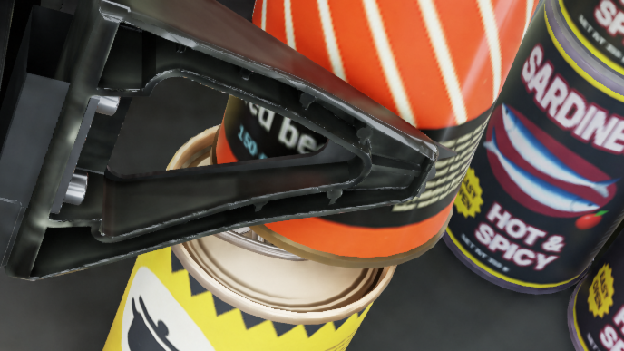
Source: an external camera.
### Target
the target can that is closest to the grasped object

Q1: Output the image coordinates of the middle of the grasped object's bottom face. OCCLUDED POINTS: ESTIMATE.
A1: x=331, y=180

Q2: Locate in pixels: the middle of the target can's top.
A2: x=283, y=213

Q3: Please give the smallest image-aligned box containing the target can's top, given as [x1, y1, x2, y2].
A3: [161, 118, 400, 317]

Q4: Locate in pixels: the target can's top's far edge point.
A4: x=323, y=133

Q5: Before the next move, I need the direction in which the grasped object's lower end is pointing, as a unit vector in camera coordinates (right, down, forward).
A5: [-0.24, 0.72, 0.65]

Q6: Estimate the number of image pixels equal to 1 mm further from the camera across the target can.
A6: 3.5

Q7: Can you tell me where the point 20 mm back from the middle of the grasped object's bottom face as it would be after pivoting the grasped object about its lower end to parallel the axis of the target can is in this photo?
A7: x=361, y=120

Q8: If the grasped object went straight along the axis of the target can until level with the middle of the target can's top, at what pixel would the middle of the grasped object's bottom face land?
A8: x=321, y=201

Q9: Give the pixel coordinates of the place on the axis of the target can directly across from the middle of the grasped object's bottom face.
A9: x=293, y=192

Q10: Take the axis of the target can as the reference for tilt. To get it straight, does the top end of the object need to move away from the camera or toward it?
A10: Toward

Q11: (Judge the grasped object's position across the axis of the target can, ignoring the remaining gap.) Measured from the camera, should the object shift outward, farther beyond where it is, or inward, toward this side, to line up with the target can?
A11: Inward

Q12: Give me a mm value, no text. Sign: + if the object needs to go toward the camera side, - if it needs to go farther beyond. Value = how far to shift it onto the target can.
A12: 8

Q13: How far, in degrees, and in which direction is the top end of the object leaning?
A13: 5.7° to the left
